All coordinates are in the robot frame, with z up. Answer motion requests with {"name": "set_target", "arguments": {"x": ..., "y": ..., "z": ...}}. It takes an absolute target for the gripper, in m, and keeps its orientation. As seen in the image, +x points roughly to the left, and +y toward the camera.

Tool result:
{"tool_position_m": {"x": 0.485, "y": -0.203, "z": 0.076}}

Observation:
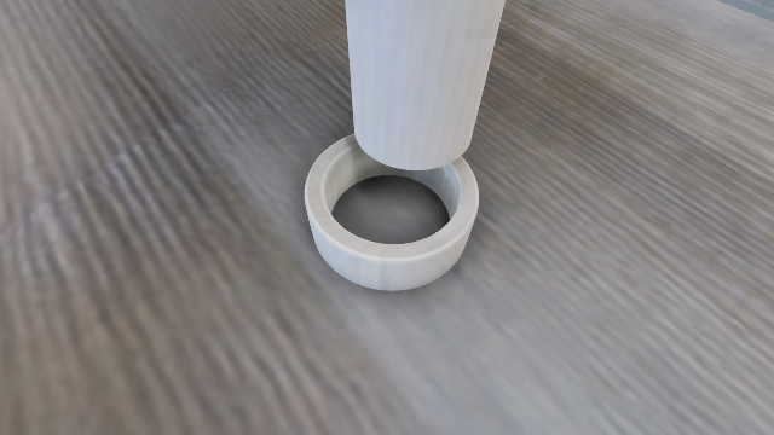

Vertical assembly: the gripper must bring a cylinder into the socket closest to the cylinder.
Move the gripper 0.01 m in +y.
{"name": "set_target", "arguments": {"x": 0.485, "y": -0.193, "z": 0.076}}
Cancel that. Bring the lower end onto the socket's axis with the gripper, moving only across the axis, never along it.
{"name": "set_target", "arguments": {"x": 0.490, "y": -0.187, "z": 0.076}}
